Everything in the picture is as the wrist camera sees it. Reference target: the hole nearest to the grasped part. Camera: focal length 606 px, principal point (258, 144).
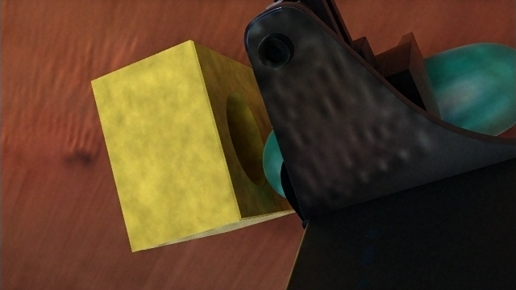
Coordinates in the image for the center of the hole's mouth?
(247, 138)
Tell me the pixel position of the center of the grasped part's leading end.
(266, 175)
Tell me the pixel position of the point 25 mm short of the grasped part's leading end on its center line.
(347, 142)
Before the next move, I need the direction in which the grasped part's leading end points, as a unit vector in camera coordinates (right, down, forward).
[-0.90, 0.37, 0.22]
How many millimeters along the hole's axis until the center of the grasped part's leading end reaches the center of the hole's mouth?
1 mm
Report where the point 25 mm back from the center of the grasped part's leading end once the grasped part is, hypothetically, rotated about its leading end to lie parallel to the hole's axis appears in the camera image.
(348, 149)
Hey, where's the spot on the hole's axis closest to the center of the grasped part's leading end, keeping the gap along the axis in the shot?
(249, 137)
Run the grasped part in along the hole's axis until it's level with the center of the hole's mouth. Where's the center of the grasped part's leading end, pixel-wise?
(263, 176)
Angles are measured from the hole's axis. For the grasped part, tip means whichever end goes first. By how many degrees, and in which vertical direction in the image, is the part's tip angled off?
4° down
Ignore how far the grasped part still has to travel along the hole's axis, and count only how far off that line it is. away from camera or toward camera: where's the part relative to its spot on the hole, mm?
away from camera, 3 mm
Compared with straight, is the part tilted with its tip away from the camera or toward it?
It's tilted with its tip toward the camera.
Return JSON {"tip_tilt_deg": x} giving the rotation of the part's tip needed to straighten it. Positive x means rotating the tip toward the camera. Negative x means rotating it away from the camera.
{"tip_tilt_deg": -6}
